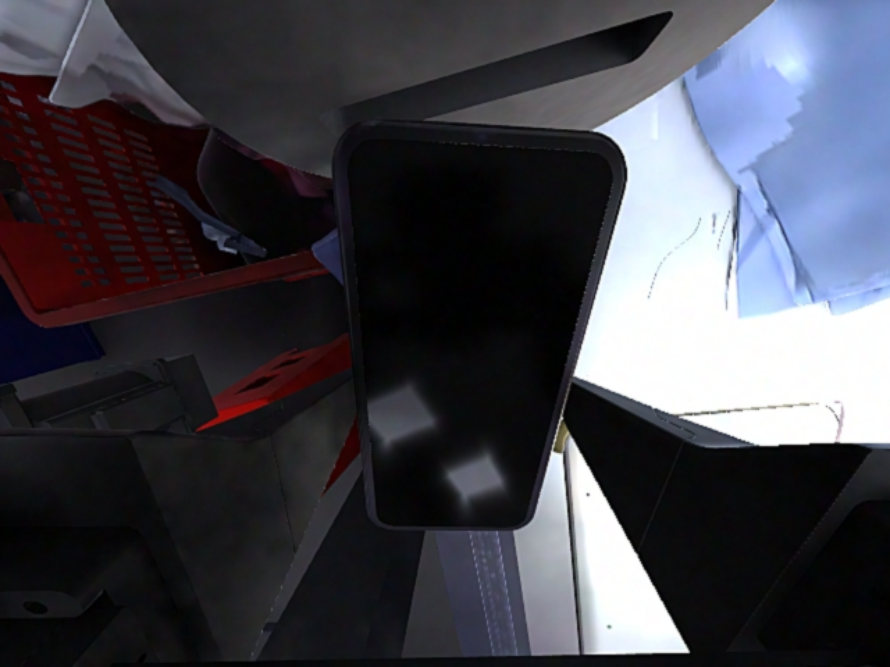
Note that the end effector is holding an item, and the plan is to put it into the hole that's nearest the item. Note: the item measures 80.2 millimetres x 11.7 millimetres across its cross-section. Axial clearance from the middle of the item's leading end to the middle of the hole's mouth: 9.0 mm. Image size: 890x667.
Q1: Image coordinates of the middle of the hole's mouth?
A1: [479, 87]

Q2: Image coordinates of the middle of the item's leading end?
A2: [483, 128]

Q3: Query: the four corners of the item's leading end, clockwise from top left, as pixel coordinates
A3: [352, 112], [617, 129], [593, 142], [364, 127]

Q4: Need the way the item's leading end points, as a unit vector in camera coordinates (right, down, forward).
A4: [0.05, -0.92, -0.39]

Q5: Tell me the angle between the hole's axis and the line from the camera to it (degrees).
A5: 61.7

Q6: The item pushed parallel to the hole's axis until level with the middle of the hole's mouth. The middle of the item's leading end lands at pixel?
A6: [478, 89]

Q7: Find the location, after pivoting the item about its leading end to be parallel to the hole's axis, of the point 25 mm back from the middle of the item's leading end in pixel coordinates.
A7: [496, 227]

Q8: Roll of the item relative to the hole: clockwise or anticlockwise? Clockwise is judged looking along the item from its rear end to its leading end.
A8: clockwise

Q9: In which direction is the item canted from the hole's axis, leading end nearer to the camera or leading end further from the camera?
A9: nearer

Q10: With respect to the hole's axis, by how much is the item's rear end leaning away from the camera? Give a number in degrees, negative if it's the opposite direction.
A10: 7.3

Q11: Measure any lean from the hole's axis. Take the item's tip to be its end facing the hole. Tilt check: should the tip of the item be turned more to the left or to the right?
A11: left
